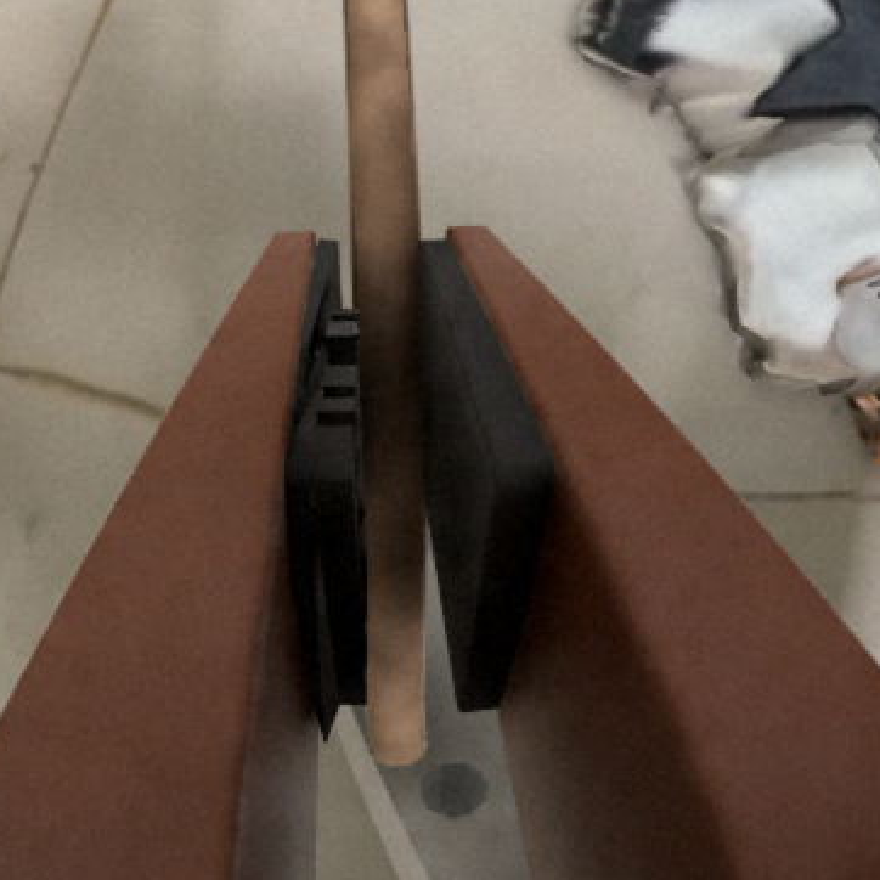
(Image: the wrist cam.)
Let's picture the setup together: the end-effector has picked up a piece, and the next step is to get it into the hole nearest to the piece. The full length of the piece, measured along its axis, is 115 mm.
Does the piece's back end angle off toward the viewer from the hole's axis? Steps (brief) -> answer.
If it were straight, the piece would be seen about 31° from end-on
It's seen about 46° from end-on
Its back end leans 46 - 31 = 15° away from the viewer, so its leading end points toward the viewer
Answer: No
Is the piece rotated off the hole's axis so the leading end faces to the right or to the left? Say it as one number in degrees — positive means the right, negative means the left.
3
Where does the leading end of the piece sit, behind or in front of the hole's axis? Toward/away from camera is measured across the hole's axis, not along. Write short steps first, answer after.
Leading end at (398, 748), hole at (454, 789)
Gap along the axis ≈ 6.3 mm
Pushed straight in, it lands at (397, 769)
Its miss has a component of 17.8 px away from the viewer
Scale that way ≈ 5.81 px/mm
Offset = 17.8 / 5.81 = 3.1 mm
Answer: Behind
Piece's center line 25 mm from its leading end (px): (394, 597)
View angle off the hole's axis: 27°
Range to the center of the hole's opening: 9.3 cm
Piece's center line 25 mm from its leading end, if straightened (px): (399, 633)
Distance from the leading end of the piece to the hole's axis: 8.3 mm
